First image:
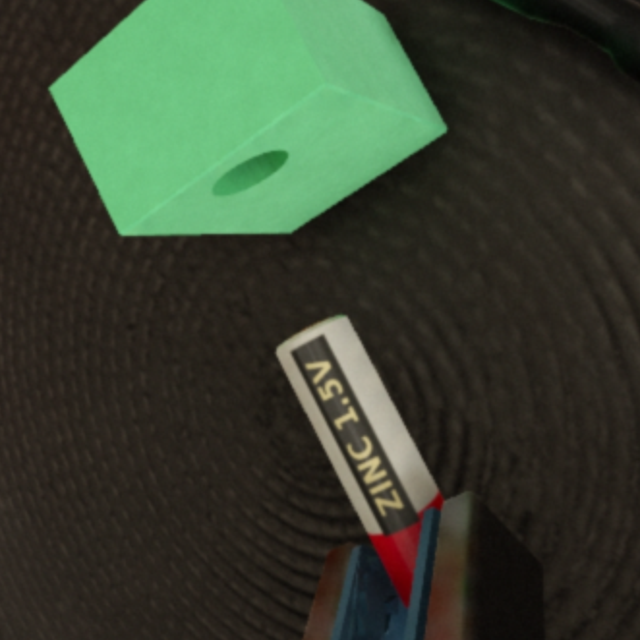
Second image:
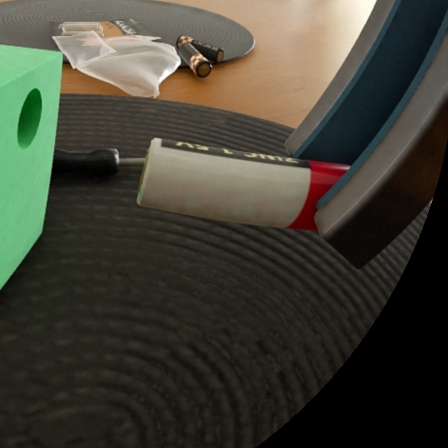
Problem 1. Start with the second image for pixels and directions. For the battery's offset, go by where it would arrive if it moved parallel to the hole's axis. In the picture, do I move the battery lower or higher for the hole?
Move it higher in the picture.
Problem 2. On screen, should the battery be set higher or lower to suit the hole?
higher
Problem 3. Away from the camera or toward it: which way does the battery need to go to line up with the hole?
away
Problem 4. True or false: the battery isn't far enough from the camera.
True
